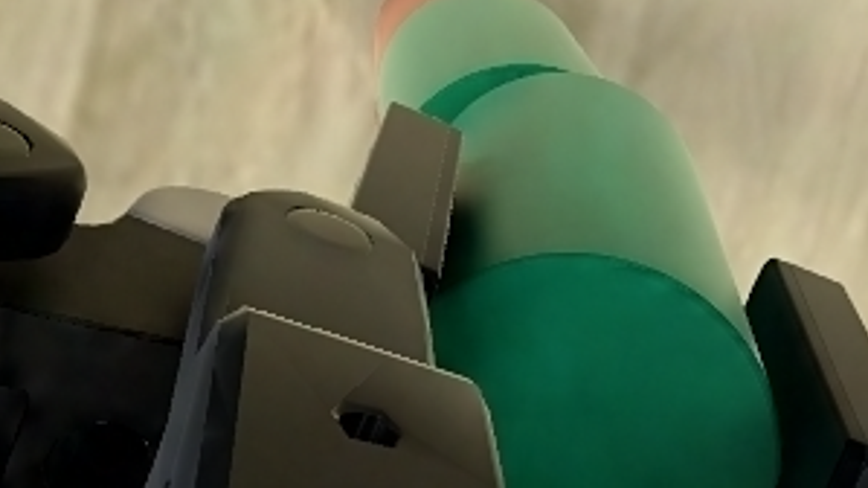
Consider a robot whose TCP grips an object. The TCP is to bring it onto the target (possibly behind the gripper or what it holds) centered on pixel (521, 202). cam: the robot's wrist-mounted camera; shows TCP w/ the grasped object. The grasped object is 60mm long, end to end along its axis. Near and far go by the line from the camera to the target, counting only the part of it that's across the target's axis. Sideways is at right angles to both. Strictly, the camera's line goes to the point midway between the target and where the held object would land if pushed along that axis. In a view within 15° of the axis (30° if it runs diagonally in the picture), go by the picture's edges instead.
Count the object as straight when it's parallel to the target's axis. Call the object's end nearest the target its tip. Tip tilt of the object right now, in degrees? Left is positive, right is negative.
-6°

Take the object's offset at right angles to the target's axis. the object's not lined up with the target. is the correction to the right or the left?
to the left

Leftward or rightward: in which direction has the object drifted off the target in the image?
Rightward

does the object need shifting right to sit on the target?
no

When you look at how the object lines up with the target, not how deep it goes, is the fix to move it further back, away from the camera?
No

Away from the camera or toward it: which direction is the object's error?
Away from the camera.

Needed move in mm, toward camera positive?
1.7 mm
